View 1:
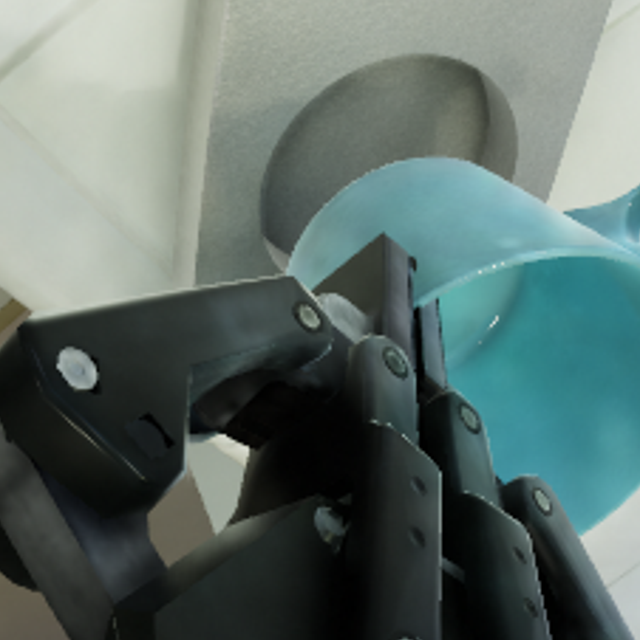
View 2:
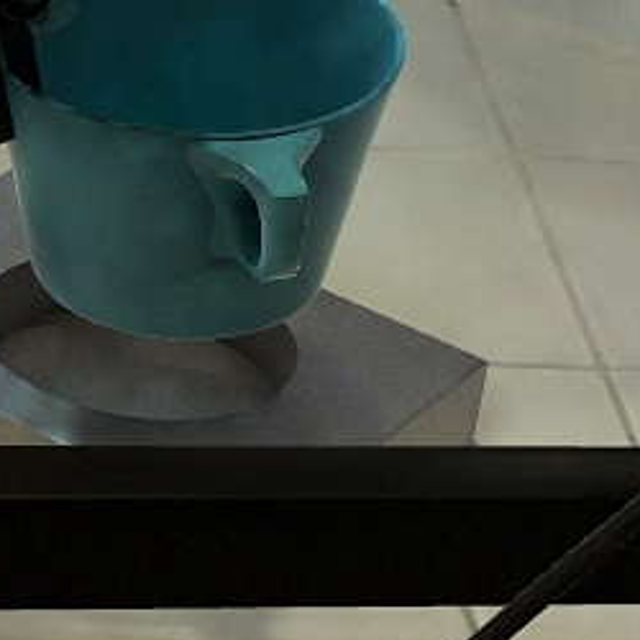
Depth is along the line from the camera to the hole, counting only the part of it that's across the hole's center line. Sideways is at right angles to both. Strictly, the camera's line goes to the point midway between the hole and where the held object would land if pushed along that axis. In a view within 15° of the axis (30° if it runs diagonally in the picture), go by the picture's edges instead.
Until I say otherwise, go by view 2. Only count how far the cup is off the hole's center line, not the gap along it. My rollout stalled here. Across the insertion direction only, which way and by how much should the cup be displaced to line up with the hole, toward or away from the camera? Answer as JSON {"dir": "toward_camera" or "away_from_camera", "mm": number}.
{"dir": "away_from_camera", "mm": 9}

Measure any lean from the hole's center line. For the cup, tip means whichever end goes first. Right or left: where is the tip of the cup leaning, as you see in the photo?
right

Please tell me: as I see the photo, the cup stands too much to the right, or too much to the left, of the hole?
Too much to the right

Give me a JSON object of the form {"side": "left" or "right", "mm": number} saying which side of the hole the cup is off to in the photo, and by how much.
{"side": "right", "mm": 7}
